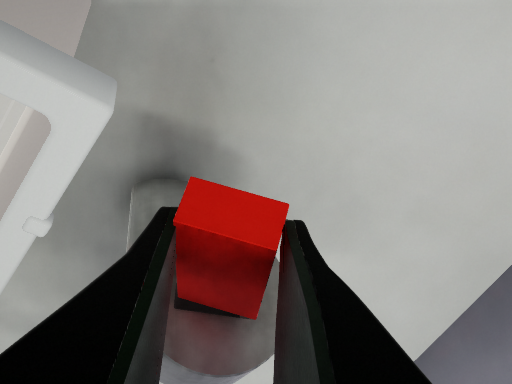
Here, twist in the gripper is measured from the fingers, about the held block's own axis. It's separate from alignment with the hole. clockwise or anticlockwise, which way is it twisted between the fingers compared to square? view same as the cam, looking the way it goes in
clockwise
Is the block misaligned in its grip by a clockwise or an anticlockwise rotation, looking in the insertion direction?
Clockwise
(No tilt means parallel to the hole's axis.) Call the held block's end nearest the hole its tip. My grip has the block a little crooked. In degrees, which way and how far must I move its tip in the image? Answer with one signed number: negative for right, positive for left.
15°
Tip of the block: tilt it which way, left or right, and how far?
15° to the left
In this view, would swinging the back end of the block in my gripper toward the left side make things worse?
Yes
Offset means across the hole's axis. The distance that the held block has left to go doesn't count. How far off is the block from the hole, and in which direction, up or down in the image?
0.6 mm down
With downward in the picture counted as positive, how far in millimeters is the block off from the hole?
+0.6 mm
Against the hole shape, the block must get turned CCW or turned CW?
CCW
